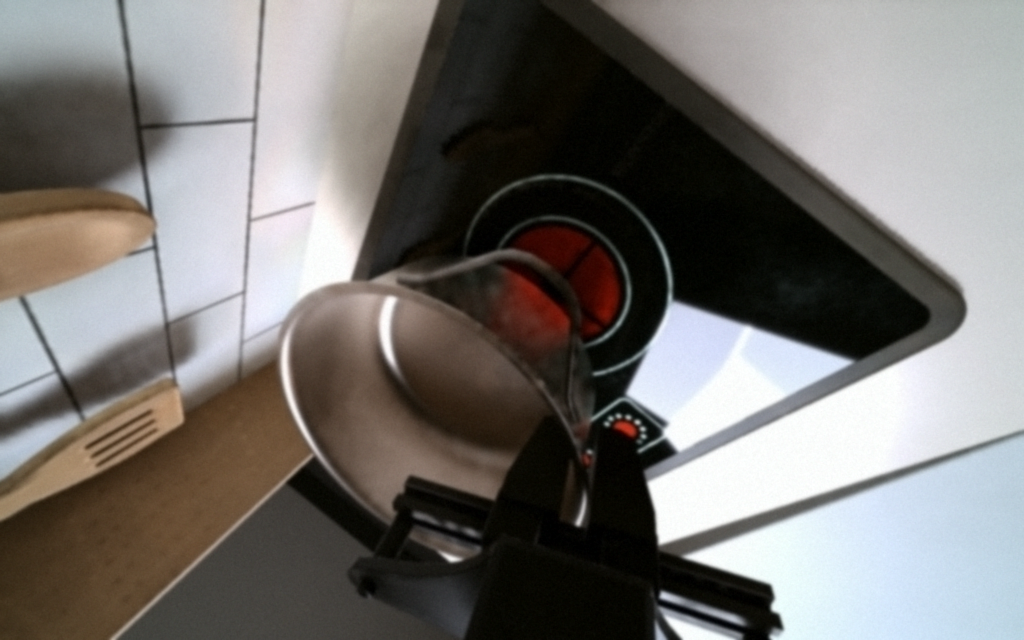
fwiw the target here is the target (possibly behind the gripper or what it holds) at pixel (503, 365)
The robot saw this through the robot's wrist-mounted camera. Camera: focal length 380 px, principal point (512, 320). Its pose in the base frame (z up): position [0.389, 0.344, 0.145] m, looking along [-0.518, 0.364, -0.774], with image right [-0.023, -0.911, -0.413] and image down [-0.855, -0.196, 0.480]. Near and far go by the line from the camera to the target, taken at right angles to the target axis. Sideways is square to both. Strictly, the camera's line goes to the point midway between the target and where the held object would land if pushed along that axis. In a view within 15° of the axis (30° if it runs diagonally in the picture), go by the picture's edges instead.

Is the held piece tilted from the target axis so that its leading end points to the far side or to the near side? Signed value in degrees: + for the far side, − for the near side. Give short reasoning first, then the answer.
If it were straight, the held piece would be seen about 48° from end-on
It's seen about 44° from end-on
Its back end leans 48 - 44 = 4° to the near side, so its leading end points to the far side
So: 4
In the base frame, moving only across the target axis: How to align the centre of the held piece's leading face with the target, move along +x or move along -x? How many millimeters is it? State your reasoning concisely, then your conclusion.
Move right ≈ 9.8 mm, along [-0.53, -0.85, 0.00]
Move to the far side ≈ 11.2 mm, along [-0.85, 0.53, 0.00]
x: 9.8 × -0.53 + 11.2 × -0.85 = -14.7 mm
So: 14.7 mm -x
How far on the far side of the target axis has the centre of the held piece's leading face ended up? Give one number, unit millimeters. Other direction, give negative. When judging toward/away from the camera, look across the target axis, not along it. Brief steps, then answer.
Leading end at (478, 364), target at (503, 365)
Gap along the axis ≈ 21.0 mm
Pushed straight on, it lands at (498, 341)
Its miss has a component of 15.8 px to the near side
Scale that way ≈ 1.4 px/mm
Offset = 15.8 / 1.4 = 11.3 mm
So: -11.3
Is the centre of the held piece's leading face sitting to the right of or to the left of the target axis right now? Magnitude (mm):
9.8 mm left
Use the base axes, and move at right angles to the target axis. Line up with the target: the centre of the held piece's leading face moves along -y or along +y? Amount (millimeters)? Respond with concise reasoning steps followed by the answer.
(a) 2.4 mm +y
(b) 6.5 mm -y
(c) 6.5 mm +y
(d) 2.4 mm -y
Move right ≈ 9.8 mm, along [-0.53, -0.85, 0.00]
Move to the far side ≈ 11.2 mm, along [-0.85, 0.53, 0.00]
y: 9.8 × -0.85 + 11.2 × 0.53 = -2.4 mm
So: d
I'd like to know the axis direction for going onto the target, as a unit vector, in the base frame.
[0.00, 0.00, -1.00]
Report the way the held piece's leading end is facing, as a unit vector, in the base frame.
[-0.05, 0.05, -1.00]
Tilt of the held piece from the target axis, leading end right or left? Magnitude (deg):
1° left
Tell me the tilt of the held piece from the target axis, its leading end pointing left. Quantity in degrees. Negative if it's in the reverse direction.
1
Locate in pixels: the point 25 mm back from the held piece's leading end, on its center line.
(451, 398)
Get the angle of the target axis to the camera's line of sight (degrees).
45
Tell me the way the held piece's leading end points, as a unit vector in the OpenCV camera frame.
[0.37, -0.45, 0.81]
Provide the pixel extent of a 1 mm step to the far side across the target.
1.4
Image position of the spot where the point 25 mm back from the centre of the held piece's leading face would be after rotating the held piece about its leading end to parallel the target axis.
(449, 399)
